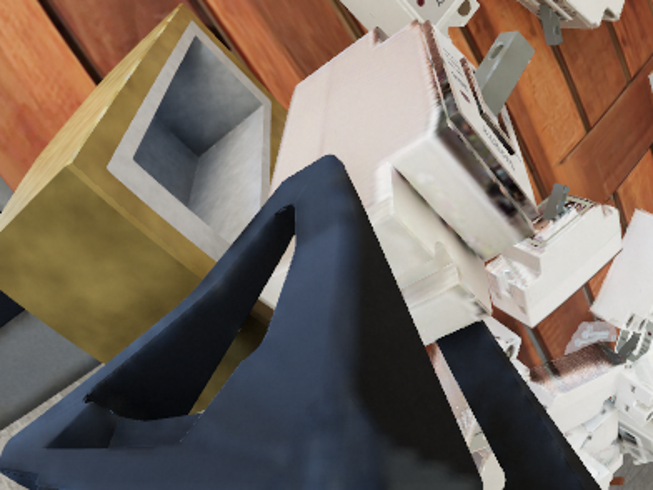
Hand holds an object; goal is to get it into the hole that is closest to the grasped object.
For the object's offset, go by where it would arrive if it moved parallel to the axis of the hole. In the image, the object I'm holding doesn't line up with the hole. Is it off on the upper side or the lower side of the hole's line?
lower
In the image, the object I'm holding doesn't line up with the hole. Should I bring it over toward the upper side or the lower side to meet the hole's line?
upper
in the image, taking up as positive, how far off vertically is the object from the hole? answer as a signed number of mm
-33.8 mm
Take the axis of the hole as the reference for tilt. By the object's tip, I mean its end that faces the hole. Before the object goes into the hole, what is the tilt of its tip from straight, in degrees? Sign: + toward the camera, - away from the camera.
-9°
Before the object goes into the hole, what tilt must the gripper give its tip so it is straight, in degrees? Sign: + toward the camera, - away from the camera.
+9°
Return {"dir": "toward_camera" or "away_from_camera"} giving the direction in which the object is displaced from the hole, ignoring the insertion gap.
{"dir": "toward_camera"}
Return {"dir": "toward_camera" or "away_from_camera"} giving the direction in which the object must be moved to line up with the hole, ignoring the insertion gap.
{"dir": "away_from_camera"}
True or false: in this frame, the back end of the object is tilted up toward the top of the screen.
False
